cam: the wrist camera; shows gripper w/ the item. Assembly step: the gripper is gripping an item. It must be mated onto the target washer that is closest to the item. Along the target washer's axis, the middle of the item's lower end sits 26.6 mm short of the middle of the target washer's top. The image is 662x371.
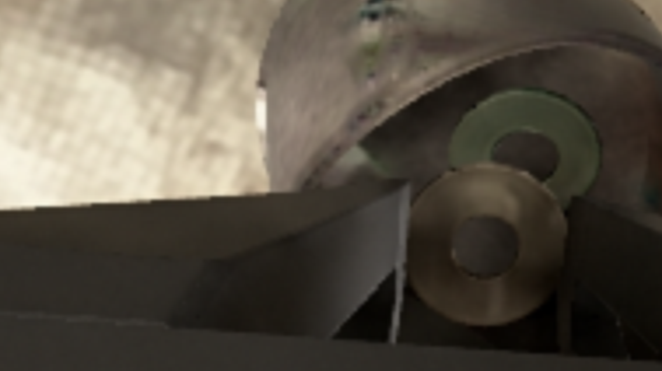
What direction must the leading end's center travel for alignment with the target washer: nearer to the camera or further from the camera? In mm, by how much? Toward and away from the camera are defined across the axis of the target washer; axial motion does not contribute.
3 mm further
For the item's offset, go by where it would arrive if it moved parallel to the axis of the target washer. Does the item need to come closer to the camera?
No.
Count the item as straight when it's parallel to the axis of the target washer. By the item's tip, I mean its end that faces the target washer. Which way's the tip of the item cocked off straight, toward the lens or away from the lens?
Away
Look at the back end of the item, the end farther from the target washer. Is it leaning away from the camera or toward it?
Toward it
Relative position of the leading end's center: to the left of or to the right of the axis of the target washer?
Left
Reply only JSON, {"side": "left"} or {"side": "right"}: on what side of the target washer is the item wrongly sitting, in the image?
{"side": "left"}
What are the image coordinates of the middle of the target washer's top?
(526, 160)
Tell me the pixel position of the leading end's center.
(485, 243)
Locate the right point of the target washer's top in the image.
(603, 155)
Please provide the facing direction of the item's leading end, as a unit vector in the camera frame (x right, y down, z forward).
[-0.08, -0.24, 0.97]
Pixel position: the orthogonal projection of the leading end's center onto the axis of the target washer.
(535, 256)
